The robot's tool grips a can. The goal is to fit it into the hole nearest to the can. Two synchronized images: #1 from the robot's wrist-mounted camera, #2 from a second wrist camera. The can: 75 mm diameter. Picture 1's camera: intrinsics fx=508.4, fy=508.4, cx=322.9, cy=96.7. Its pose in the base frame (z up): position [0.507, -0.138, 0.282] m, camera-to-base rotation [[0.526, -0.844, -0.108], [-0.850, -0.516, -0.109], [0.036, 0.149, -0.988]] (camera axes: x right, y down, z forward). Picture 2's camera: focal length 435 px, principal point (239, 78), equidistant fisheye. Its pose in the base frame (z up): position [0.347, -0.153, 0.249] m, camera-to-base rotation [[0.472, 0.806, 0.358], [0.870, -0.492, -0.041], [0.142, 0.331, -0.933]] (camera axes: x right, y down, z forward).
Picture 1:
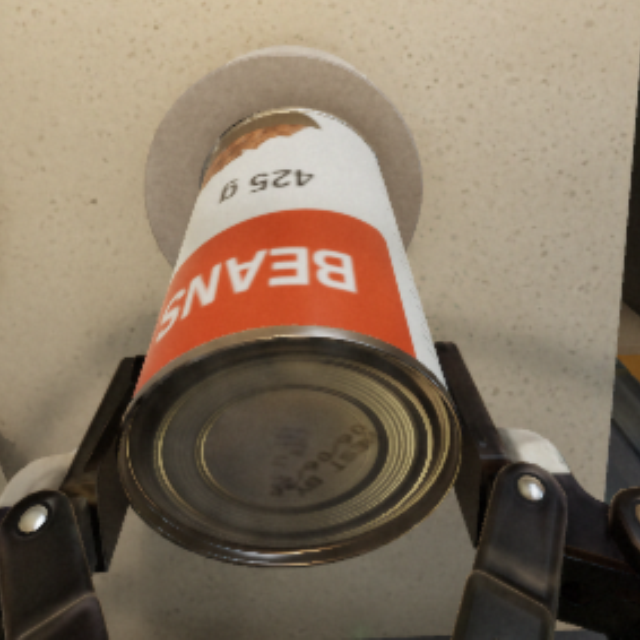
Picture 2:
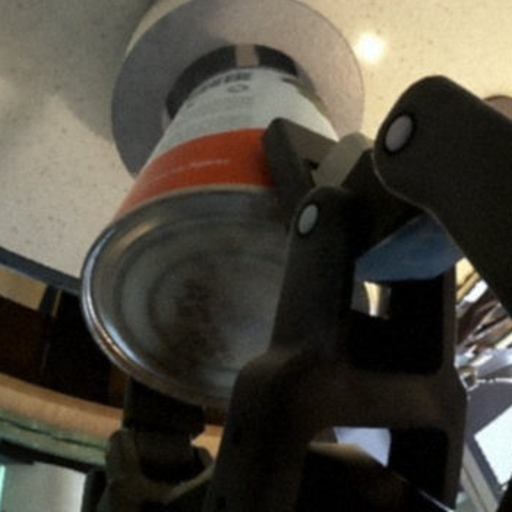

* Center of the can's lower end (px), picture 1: (293, 188)
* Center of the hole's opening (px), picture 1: (284, 192)
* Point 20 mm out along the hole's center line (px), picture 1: (282, 208)
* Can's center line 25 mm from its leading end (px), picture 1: (293, 224)
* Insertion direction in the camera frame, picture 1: [-0.04, -0.15, 0.99]
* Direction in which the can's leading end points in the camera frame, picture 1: [-0.05, -0.37, 0.93]
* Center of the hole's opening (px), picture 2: (242, 121)
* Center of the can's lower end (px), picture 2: (253, 145)
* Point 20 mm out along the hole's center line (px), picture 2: (249, 140)
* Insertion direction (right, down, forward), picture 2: [-0.14, -0.33, 0.93]
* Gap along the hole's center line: 12 mm
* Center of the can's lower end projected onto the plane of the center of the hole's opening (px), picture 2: (248, 133)
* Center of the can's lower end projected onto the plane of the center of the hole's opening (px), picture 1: (294, 179)

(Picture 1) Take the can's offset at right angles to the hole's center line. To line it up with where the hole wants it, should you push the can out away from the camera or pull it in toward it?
Push out

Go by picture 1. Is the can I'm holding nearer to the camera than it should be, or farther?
It's nearer than it should be.

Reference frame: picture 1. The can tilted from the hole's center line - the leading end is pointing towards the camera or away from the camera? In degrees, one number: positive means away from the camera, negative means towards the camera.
-13

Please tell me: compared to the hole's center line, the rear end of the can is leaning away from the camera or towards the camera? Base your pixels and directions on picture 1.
Away

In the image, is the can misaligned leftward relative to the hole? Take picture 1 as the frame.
No

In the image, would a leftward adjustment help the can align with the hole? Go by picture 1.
Yes
